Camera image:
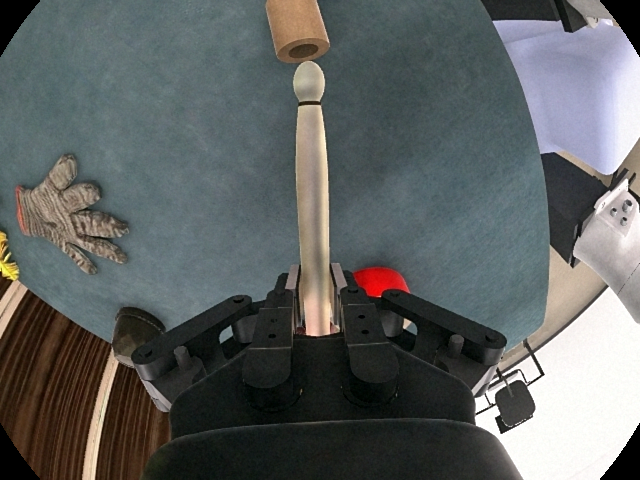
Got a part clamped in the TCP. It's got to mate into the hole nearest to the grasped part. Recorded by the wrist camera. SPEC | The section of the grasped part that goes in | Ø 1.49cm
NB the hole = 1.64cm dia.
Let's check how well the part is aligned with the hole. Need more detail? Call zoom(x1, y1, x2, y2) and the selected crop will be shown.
zoom(240, 0, 430, 190)
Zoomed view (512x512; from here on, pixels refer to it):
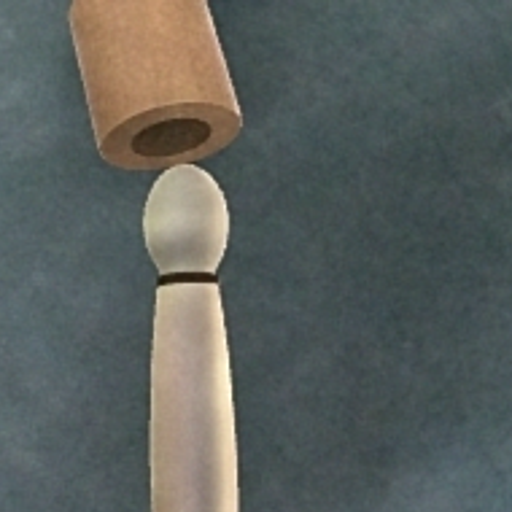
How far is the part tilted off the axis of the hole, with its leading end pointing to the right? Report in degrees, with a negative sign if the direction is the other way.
11.2
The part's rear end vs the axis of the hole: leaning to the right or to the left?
Left
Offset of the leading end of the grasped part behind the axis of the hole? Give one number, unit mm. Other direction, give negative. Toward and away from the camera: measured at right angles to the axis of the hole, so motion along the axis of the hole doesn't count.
-10.9
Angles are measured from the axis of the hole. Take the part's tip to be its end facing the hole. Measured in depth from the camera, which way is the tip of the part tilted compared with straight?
Toward the camera
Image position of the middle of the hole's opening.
(171, 138)
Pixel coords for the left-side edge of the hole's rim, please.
(130, 148)
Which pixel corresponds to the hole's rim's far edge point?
(175, 154)
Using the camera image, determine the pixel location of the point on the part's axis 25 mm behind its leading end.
(188, 294)
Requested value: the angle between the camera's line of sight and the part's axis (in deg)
73.6
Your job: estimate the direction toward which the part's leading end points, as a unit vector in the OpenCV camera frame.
[-0.03, -0.91, -0.41]
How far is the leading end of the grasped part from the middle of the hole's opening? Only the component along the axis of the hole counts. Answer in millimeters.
12.2 mm
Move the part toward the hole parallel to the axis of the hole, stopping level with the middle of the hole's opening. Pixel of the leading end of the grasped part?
(170, 112)
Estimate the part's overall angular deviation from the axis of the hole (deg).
14.1
